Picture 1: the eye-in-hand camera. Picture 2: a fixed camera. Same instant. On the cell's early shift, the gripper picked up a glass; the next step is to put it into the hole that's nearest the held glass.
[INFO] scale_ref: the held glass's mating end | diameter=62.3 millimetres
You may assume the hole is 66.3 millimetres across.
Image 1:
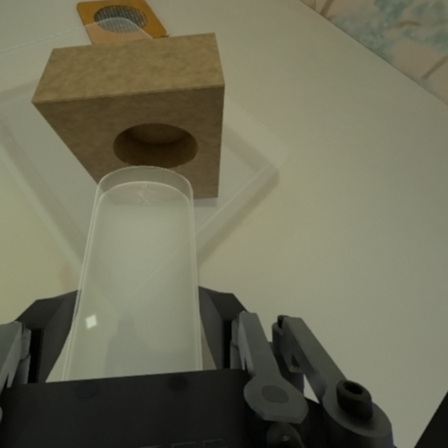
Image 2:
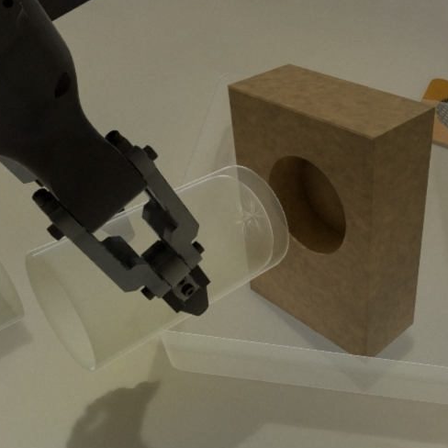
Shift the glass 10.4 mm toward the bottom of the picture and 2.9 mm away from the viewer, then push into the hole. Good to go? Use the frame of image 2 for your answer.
Yes. It's already straight, so go ahead.
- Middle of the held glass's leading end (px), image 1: [146, 187]
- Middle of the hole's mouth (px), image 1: [156, 150]
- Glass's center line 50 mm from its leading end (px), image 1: [141, 268]
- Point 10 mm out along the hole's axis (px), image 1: [155, 161]
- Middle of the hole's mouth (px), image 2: [305, 206]
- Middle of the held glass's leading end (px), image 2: [254, 214]
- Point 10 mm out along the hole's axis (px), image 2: [293, 213]
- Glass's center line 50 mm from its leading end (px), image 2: [182, 251]
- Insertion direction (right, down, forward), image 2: [0.70, -0.43, 0.58]
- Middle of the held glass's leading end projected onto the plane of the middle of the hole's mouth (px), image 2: [299, 190]
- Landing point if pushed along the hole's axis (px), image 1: [148, 143]
